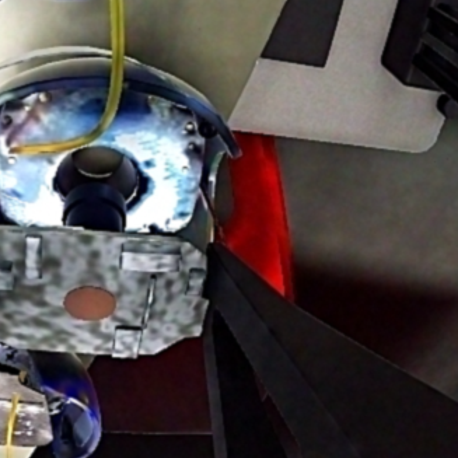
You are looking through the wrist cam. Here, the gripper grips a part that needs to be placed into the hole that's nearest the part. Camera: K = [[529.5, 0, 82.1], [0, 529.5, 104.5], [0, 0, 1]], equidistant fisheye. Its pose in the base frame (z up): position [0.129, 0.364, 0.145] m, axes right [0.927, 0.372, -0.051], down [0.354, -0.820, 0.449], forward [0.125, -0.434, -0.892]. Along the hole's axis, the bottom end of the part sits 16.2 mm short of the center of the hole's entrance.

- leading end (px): (95, 206)
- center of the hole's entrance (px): (96, 181)
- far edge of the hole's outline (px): (94, 214)
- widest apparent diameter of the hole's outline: 83 px
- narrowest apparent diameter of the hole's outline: 67 px
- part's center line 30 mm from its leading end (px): (90, 292)
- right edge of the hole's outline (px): (138, 183)
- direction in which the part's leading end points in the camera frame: [0.05, -0.46, 0.88]
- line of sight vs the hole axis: 35 deg
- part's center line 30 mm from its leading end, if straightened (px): (90, 290)
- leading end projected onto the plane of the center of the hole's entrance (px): (96, 171)

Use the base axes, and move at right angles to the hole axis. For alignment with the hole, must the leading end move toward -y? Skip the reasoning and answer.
yes

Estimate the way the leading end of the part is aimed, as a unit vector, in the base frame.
[-0.01, 0.02, -1.00]

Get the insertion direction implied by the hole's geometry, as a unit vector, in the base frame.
[0.00, 0.00, -1.00]

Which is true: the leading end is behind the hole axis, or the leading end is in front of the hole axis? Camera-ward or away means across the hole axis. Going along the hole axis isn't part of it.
in front

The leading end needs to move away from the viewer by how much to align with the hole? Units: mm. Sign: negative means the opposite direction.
4

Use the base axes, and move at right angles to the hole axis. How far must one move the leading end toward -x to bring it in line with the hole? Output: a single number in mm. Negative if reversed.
-1

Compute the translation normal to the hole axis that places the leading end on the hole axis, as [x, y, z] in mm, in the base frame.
[1.3, -3.3, 0.0]
